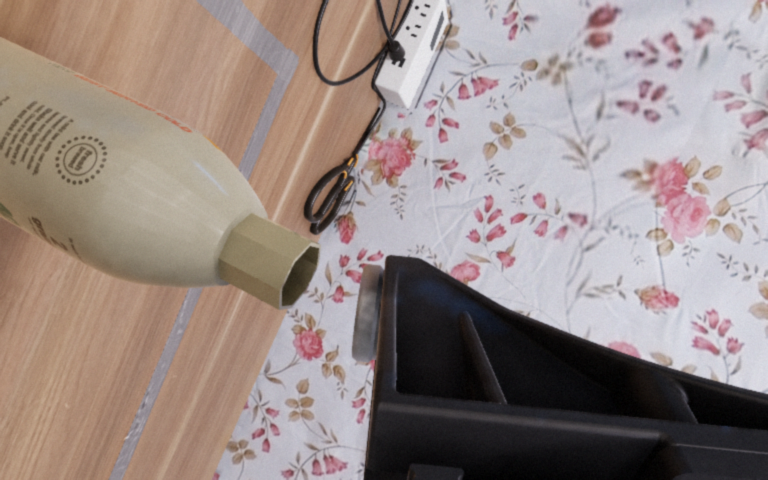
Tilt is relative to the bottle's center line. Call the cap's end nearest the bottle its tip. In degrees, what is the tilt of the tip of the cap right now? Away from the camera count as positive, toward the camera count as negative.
-8°
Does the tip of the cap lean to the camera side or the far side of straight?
It leans to the camera side, by 8°.
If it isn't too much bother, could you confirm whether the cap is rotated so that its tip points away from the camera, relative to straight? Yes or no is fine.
No
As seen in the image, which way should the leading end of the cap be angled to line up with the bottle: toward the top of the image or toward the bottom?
top
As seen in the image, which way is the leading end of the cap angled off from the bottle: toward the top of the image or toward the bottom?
bottom
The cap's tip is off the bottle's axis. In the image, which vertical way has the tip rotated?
Down
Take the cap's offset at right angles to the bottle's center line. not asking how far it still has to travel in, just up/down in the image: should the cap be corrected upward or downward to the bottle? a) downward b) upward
b
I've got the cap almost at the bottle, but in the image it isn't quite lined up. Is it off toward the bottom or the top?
bottom
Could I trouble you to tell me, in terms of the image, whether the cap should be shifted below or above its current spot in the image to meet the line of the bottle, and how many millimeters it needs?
Above, 1.6 mm
